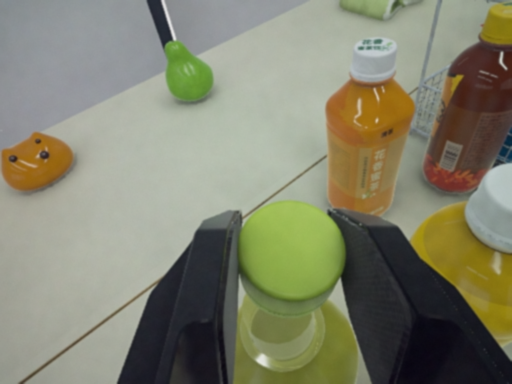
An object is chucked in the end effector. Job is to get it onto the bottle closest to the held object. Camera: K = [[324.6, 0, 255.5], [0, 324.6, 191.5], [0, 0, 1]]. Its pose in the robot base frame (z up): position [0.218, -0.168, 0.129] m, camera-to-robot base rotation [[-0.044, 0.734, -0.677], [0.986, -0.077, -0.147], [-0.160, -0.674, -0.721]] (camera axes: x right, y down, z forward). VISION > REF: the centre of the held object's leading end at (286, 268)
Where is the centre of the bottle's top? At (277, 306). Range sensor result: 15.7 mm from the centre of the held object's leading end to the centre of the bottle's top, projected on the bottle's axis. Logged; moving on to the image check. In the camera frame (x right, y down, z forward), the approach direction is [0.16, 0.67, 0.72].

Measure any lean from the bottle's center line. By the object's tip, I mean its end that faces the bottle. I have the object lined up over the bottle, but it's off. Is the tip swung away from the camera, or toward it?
Away from the camera.

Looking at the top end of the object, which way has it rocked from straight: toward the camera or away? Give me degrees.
Toward the camera, 11°

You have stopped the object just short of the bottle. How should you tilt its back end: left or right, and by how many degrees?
Left, 7°

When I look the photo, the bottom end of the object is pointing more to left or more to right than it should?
left

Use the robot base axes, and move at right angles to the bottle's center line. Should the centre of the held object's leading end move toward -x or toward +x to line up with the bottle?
+x

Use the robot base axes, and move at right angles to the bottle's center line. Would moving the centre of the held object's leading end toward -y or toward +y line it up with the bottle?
-y

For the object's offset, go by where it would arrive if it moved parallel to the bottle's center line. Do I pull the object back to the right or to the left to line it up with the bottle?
left

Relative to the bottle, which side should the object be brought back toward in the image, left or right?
Left

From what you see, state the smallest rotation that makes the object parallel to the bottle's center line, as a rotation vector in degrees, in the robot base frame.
[9, -10, 0]
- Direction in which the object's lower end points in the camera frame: [0.02, 0.55, 0.84]
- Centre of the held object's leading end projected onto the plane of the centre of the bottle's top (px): (291, 291)

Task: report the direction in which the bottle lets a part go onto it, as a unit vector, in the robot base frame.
[0.00, 0.00, -1.00]

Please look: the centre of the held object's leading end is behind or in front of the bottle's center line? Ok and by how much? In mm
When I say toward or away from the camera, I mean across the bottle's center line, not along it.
Behind, 3.9 mm

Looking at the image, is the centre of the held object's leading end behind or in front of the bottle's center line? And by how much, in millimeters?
Behind, 3.9 mm

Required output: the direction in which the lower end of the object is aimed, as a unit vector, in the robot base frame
[-0.17, -0.15, -0.97]
